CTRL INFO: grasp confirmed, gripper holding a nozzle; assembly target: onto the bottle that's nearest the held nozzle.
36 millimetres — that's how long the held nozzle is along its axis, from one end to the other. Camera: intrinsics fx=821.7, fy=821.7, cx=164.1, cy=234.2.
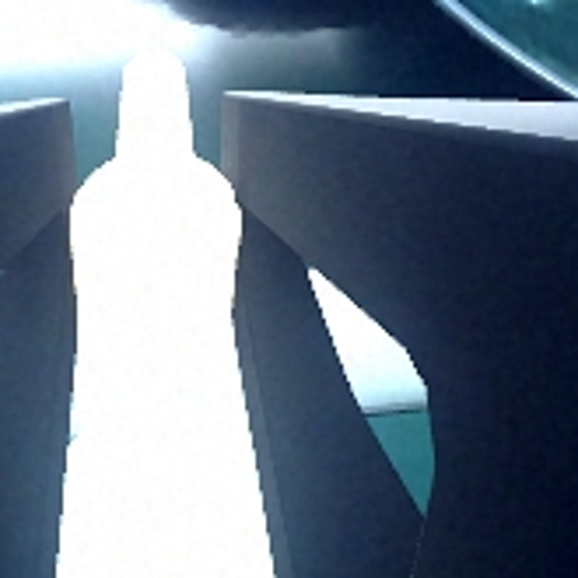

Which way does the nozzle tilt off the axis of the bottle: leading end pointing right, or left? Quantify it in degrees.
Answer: 1 deg right
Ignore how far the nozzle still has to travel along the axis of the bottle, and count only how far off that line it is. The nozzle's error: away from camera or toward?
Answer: Away from the camera.
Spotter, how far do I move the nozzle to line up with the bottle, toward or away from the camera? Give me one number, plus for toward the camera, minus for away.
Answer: +3.6 mm
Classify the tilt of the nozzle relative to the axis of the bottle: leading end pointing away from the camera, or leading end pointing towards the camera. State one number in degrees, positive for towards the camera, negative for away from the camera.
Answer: +1
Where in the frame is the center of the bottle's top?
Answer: x=184, y=449
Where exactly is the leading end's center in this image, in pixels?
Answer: x=156, y=320
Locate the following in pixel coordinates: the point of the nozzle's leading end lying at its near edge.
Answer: x=155, y=388
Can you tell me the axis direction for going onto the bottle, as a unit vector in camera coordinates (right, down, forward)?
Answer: [0.01, 0.63, 0.77]
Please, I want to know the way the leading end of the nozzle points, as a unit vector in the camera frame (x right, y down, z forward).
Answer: [0.02, 0.64, 0.76]
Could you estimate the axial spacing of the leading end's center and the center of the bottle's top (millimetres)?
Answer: 25.5
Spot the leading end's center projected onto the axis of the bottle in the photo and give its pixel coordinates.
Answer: x=186, y=348
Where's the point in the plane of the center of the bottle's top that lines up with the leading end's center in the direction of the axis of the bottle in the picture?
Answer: x=159, y=424
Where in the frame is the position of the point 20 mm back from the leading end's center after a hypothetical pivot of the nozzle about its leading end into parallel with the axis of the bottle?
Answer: x=152, y=201
